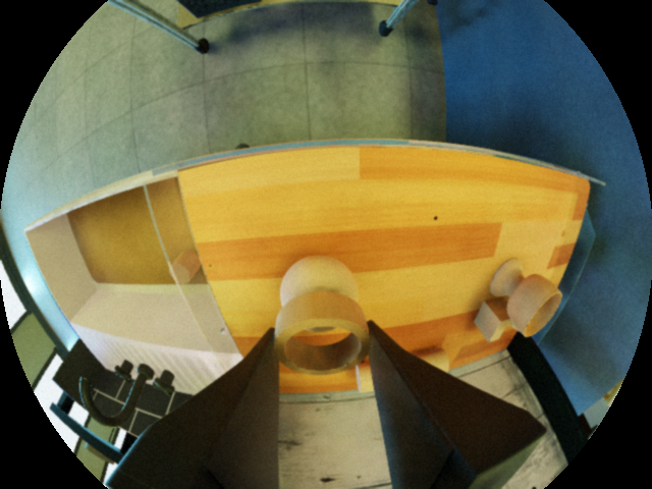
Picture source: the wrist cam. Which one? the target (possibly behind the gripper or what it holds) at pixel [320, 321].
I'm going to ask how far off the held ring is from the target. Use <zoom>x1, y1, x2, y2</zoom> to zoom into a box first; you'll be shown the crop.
<zoom>210, 210, 370, 370</zoom>
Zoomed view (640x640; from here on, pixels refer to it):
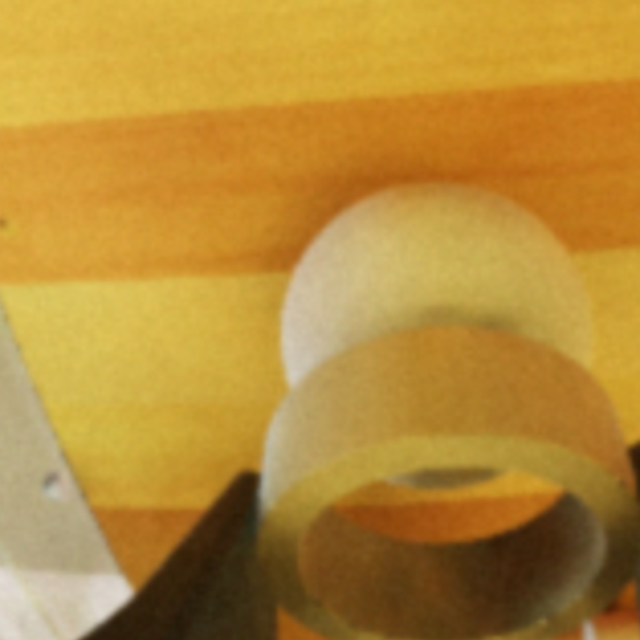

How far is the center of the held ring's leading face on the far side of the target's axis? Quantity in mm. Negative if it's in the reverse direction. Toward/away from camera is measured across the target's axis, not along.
2.1
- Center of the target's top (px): (442, 446)
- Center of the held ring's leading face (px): (444, 460)
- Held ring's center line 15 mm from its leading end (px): (452, 564)
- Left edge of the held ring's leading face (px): (269, 466)
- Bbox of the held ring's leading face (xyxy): [268, 325, 618, 562]
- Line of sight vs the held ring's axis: 48°
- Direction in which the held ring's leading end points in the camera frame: [-0.07, -0.46, 0.89]

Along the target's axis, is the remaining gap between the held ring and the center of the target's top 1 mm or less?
Yes
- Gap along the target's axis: 0.3 mm
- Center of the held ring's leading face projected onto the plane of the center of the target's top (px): (444, 458)
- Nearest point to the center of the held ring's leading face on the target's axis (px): (443, 448)
